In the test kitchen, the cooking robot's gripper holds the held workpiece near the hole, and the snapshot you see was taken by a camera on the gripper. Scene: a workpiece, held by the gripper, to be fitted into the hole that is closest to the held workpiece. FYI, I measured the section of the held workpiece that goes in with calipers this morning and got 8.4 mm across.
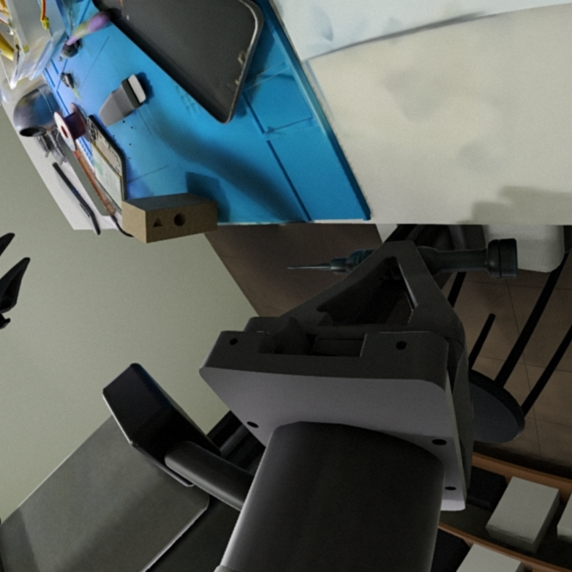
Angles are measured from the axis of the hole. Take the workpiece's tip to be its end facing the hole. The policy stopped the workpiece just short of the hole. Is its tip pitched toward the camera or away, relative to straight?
Its tip is pitched toward the camera.
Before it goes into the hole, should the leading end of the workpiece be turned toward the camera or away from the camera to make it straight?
away
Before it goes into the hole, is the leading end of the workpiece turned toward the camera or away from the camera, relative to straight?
toward
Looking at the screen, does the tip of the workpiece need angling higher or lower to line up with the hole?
Higher
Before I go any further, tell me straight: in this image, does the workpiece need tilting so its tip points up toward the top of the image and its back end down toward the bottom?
Yes
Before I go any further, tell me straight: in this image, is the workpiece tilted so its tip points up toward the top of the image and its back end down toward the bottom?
No
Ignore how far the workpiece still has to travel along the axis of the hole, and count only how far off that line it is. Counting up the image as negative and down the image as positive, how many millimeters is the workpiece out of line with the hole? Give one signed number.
+2.3 mm
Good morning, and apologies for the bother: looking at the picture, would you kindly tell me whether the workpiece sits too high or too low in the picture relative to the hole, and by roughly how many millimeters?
Too low, by 2.3 mm
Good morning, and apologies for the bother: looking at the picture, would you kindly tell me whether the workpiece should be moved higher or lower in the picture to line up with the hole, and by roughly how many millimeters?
Higher, by 2.3 mm
